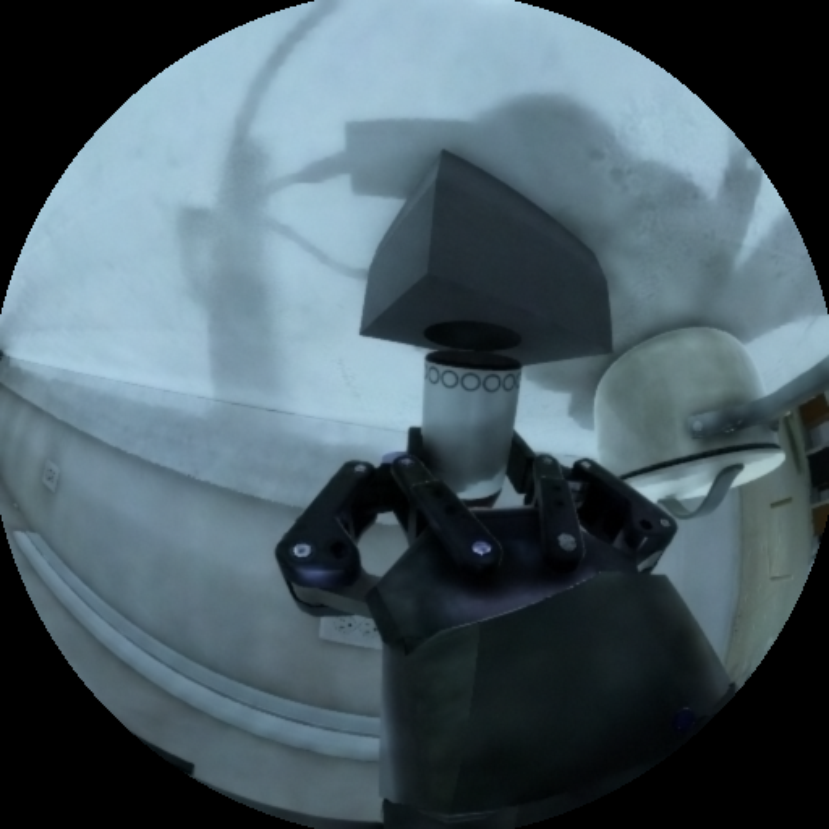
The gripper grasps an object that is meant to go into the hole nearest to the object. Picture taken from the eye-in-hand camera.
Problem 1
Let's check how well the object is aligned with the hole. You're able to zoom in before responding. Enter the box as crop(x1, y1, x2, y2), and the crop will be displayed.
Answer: crop(340, 190, 690, 540)
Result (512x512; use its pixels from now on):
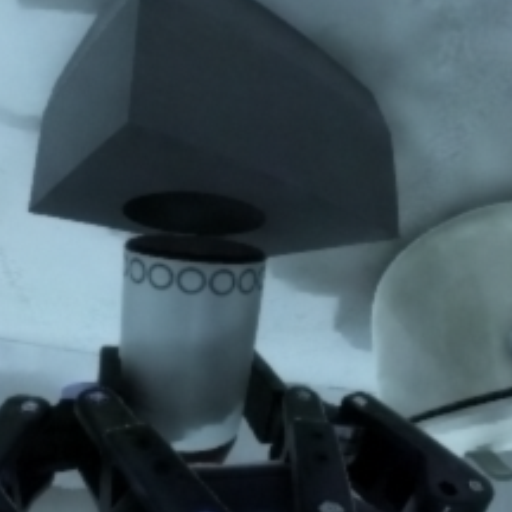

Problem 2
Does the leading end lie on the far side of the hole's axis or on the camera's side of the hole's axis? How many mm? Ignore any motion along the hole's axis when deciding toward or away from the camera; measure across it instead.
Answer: Unclear from this view: somewhere between 11.0 mm to the camera's side and 2.0 mm to the far side. I'd look again from closer, or from another side.

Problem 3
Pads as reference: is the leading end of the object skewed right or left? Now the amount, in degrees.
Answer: 0°

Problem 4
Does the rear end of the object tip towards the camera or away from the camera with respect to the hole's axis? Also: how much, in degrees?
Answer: Away, 21°

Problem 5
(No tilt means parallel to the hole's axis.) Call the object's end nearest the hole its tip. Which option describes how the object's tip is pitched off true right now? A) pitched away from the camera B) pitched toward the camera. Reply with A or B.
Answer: B

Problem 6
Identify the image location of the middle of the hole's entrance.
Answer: (194, 216)

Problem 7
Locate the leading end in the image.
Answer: (195, 243)

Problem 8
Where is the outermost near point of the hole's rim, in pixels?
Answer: (194, 191)

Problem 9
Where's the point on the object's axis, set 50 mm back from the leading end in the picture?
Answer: (183, 377)

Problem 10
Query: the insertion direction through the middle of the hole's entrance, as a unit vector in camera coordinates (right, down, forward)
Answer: [0.09, -1.00, 0.02]

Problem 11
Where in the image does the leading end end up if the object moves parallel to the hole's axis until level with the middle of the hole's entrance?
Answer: (197, 214)

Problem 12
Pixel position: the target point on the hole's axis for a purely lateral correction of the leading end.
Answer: (192, 245)

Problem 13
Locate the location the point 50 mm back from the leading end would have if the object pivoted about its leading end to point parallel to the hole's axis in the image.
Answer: (183, 392)

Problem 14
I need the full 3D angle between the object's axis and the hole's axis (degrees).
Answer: 21°
